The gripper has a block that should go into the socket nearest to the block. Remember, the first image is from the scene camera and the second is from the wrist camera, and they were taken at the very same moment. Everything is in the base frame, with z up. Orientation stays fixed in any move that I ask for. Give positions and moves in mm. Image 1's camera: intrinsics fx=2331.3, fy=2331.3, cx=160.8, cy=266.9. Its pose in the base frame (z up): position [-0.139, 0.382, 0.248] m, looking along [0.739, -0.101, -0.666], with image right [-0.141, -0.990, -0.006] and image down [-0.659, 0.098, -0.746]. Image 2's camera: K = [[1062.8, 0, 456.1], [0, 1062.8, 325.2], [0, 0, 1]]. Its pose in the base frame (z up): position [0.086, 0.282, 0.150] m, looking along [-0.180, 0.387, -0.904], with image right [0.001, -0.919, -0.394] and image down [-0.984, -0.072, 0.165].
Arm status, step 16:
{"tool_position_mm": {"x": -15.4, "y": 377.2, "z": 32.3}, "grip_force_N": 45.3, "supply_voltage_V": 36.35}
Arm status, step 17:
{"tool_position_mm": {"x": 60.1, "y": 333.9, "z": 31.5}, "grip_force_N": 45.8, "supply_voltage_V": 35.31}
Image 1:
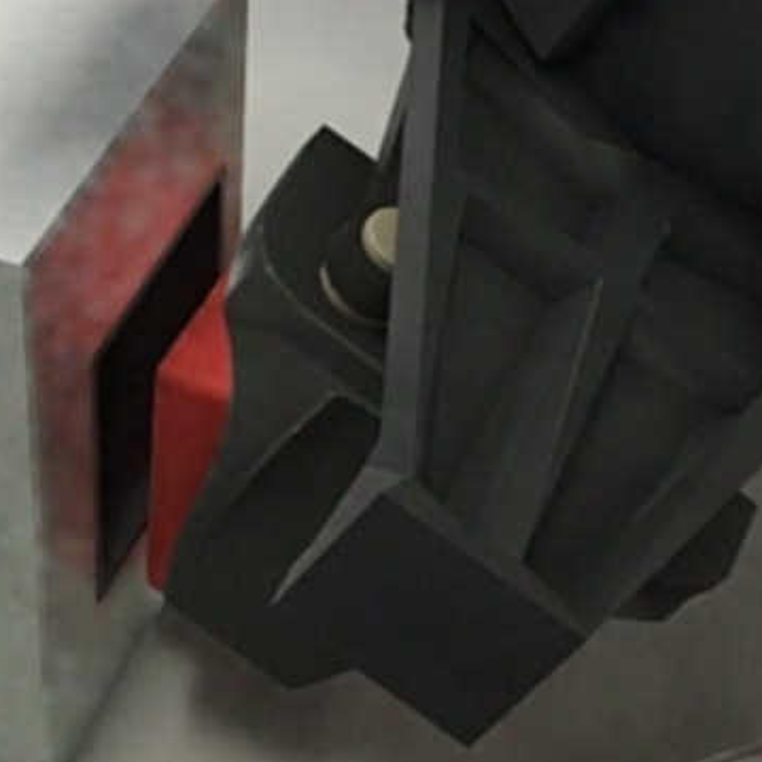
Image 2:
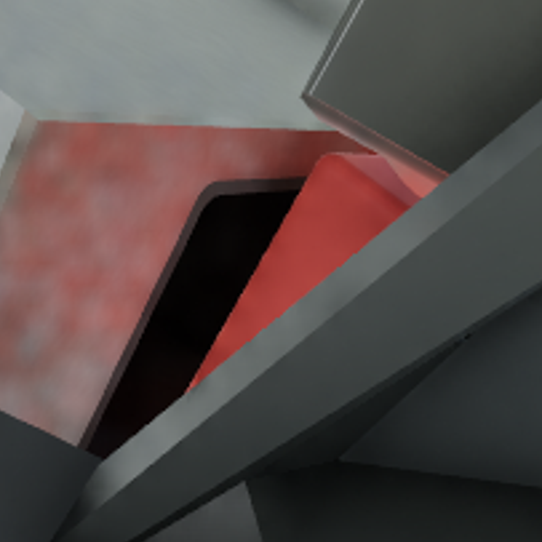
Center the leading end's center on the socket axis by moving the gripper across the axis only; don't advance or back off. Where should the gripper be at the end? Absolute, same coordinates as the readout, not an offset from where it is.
{"x": 53.8, "y": 337.8, "z": 39.3}
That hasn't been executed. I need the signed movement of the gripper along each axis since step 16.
{"x": 75.5, "y": -43.3, "z": -0.8}
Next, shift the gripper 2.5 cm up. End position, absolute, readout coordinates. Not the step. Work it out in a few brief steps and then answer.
Now at {"x": 60.1, "y": 333.9, "z": 31.5}
Move by {"x": 0.0, "y": 0.0, "z": 25.0}
x: 60.1 + 0.0 = 60.1
y: 333.9 + 0.0 = 333.9
z: 31.5 + 25.0 = 56.5
=> {"x": 60.1, "y": 333.9, "z": 56.5}
